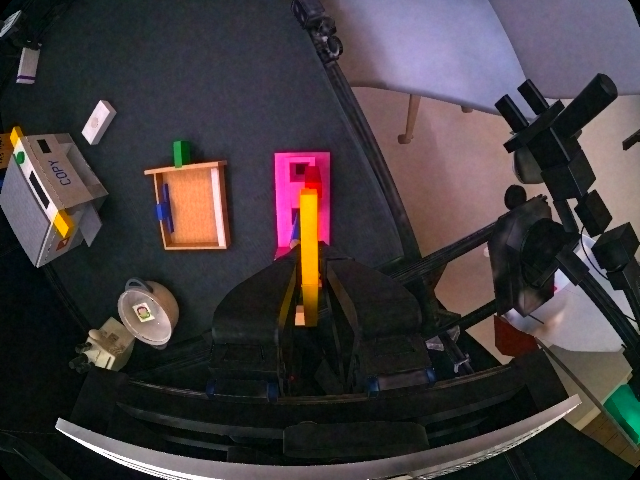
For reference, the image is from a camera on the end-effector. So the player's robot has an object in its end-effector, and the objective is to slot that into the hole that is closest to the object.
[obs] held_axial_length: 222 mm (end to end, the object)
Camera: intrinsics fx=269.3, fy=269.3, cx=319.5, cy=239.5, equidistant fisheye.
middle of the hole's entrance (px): [299, 172]
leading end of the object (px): [311, 172]
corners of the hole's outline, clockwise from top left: [289, 162], [309, 162], [309, 182], [290, 182]
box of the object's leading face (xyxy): [304, 166, 318, 179]
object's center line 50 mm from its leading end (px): [313, 187]
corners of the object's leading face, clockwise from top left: [304, 166], [318, 166], [318, 179], [305, 179]
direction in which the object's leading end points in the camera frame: [-0.05, -0.49, 0.87]
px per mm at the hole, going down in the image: 0.9
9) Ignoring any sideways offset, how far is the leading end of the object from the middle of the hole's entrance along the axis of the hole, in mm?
Unclear when looking along the axis: probably 0 to 24 mm. A look from the side would settle it.
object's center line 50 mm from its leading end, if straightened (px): [312, 177]
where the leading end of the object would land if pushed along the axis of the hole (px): [311, 172]
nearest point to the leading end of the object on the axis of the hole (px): [299, 172]
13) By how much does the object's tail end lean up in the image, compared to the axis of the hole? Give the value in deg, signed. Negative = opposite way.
-11
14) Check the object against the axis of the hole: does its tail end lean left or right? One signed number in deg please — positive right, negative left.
1
